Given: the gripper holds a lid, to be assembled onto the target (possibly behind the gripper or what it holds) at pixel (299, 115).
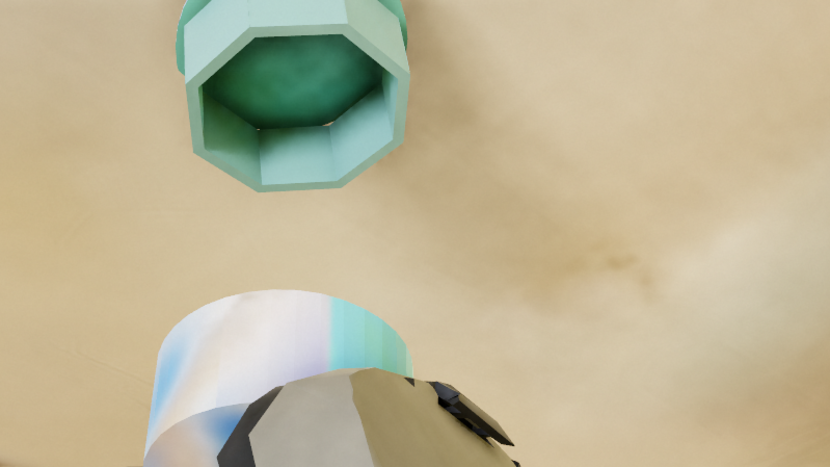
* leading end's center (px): [283, 376]
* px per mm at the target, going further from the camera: 6.3
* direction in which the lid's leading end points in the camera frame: [-0.01, -0.81, 0.59]
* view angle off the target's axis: 42 degrees
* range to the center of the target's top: 12.6 cm
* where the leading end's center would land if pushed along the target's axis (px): [271, 202]
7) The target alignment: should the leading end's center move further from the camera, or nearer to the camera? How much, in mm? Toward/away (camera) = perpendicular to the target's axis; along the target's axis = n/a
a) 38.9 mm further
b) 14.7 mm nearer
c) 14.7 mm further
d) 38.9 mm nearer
b
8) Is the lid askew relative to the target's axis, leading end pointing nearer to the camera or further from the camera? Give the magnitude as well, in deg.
nearer, 2 degrees
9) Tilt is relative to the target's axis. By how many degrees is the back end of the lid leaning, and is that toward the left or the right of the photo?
5°, toward the left.
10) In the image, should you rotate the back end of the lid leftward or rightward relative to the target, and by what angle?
Rightward, 5°
